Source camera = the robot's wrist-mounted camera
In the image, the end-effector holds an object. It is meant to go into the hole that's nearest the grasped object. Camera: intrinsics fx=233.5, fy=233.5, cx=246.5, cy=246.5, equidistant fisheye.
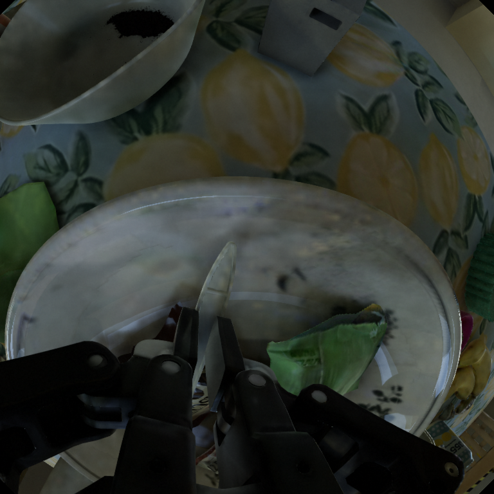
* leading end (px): (232, 242)
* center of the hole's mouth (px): (325, 18)
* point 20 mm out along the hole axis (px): (314, 40)
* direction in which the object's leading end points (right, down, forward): [0.33, -0.94, -0.12]
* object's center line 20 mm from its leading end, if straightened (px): (213, 286)
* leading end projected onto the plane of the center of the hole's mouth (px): (332, 27)
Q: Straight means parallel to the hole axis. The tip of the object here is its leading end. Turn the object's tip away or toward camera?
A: toward
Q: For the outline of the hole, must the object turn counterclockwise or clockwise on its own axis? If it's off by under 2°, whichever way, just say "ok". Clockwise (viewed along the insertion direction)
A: counterclockwise
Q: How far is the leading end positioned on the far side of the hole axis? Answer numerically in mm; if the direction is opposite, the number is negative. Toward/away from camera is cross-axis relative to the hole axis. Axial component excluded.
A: 3.6
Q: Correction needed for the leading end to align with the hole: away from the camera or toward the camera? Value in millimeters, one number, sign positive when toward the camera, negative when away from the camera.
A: 3.6
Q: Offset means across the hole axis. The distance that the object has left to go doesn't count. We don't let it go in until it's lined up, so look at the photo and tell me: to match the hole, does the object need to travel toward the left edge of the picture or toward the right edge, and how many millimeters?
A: Toward the left edge, 5.0 mm
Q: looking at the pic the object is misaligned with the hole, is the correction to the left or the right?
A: to the left
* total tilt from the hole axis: 5°
